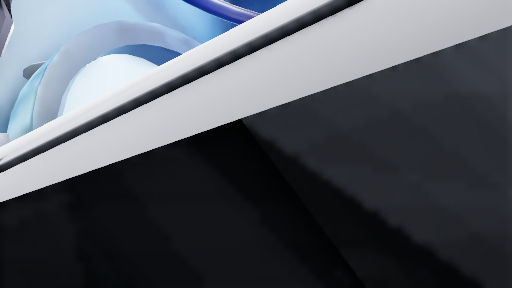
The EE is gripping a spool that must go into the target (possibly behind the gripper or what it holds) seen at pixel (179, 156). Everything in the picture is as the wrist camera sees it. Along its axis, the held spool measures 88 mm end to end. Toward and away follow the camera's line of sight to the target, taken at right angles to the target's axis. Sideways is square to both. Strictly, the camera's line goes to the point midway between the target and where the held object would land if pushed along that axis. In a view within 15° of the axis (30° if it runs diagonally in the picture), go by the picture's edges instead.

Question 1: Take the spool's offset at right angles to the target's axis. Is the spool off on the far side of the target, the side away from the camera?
No
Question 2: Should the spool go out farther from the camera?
Yes
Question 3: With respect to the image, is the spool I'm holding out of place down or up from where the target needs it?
down
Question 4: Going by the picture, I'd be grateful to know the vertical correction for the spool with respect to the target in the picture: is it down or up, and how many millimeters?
Up, 2.4 mm
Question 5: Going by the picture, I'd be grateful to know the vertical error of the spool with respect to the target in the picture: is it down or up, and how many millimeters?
Down, 2.4 mm
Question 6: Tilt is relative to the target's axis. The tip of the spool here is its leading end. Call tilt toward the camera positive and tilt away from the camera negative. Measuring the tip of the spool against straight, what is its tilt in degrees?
+14°
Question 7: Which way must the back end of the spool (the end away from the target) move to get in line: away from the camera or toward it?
Toward it
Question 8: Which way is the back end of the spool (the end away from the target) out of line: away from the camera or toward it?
Away from the camera
